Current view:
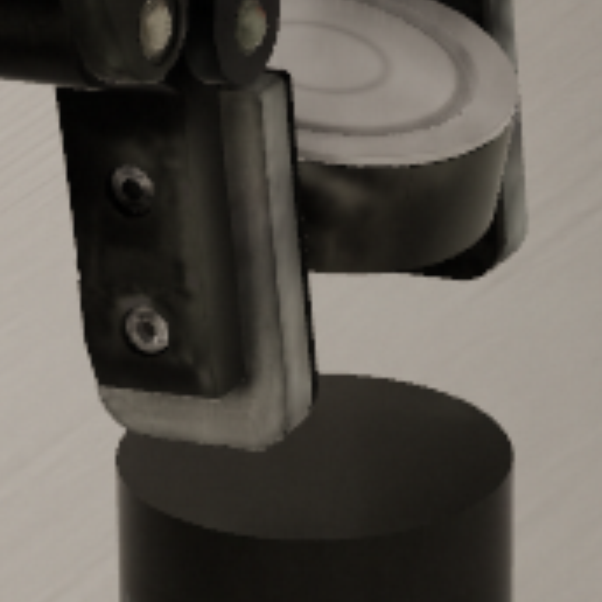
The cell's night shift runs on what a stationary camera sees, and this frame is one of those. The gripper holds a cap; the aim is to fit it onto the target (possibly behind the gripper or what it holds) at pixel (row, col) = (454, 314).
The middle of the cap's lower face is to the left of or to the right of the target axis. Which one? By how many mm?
Left, 1.7 mm
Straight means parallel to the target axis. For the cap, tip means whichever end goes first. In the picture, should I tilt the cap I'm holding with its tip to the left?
No
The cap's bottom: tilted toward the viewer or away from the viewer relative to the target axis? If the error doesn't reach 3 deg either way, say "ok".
Away
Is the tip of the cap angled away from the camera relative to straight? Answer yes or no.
yes
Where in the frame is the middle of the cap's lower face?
(294, 169)
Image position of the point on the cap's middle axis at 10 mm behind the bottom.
(312, 81)
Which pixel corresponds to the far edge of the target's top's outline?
(313, 372)
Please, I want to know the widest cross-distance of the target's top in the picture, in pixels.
396 px
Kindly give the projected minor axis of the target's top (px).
166 px
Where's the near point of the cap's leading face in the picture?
(291, 269)
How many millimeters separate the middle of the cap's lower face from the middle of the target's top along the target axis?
31.0 mm
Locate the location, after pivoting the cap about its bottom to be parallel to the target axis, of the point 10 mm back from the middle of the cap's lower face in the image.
(293, 75)
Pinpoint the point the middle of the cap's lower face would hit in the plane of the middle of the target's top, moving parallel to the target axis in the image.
(297, 454)
